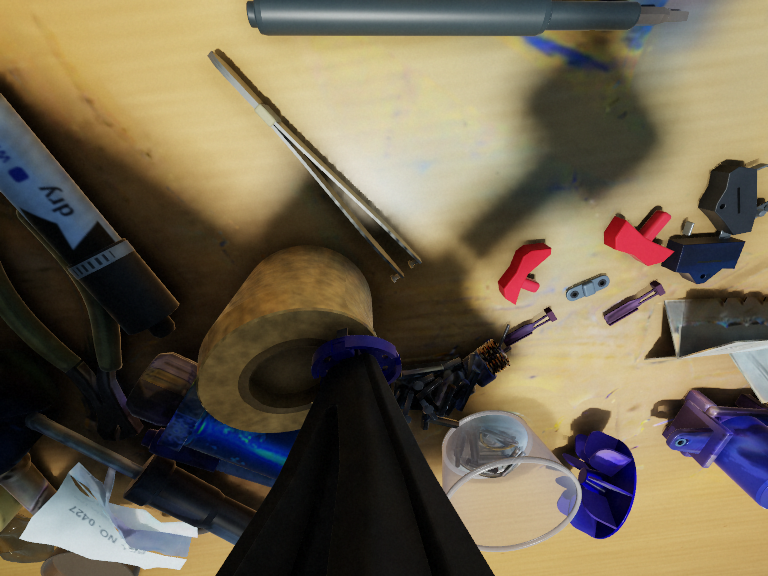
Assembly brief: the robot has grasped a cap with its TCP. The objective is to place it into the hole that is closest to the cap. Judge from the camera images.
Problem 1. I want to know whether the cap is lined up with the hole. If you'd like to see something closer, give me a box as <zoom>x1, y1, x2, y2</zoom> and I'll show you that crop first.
<zoom>220, 150, 540, 470</zoom>
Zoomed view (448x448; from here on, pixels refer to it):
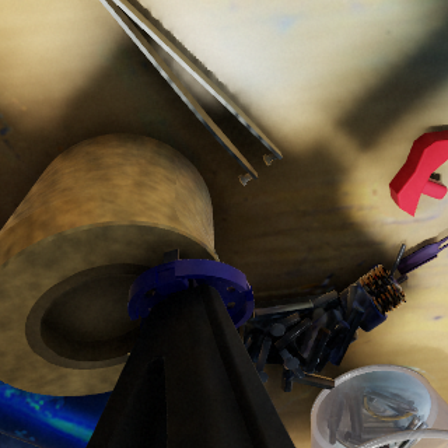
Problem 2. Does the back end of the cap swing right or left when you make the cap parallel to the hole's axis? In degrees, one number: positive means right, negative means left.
+15
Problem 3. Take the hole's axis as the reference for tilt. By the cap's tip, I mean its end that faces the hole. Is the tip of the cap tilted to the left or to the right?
The tip is tilted to the right.
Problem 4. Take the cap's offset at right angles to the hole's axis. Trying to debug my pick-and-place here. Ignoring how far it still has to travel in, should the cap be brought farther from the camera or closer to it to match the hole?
Farther
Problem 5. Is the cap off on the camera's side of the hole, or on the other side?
the camera's side
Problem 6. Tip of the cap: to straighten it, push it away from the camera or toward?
Away
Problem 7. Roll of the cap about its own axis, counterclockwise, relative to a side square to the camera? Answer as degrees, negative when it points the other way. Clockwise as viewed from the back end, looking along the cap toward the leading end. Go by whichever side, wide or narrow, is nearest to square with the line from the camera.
+22
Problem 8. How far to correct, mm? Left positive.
21 mm
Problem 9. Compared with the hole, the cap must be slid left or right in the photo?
Left
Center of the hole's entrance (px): [108, 320]
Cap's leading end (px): [190, 276]
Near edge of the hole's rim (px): [92, 278]
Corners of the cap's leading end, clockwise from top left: [162, 252], [178, 248], [215, 297], [201, 301]
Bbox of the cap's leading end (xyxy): [162, 248, 215, 301]
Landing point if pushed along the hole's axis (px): [188, 271]
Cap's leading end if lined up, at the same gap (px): [109, 325]
